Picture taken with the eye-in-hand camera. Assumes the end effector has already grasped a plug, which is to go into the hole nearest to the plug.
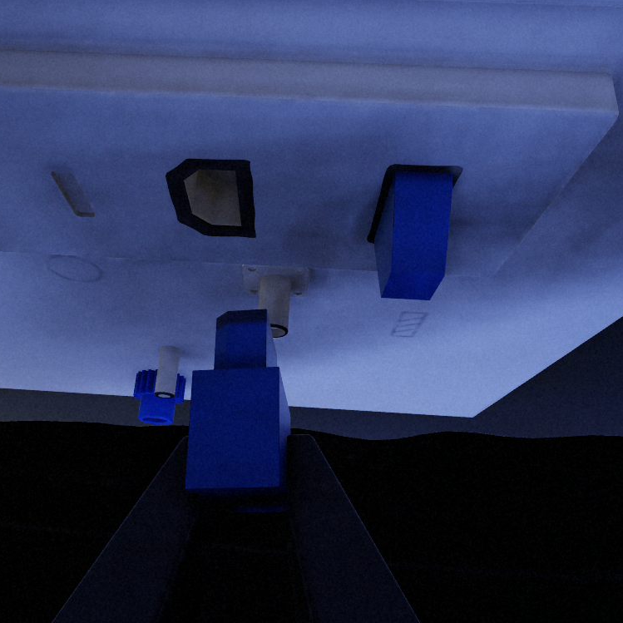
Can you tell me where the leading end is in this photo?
x=248, y=335
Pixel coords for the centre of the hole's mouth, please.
x=214, y=201
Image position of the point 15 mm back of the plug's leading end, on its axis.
x=246, y=423
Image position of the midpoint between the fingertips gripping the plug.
x=256, y=445
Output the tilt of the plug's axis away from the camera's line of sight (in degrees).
63
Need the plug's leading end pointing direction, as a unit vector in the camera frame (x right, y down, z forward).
[0.00, -0.91, 0.42]
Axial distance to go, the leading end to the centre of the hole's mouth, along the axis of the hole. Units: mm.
29.2 mm
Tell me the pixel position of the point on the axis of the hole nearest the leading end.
x=197, y=343
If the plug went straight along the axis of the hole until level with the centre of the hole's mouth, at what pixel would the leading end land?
x=261, y=186
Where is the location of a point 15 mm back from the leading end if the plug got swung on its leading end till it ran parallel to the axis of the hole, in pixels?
x=240, y=425
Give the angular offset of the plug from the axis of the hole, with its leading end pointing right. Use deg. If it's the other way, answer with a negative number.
-3
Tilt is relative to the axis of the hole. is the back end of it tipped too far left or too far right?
right
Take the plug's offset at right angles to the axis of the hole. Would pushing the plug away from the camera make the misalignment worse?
No
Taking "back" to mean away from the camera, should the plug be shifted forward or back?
back
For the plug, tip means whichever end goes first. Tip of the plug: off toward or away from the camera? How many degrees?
Away, 5°
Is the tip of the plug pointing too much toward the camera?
No
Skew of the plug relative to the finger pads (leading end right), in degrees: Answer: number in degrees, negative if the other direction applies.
0
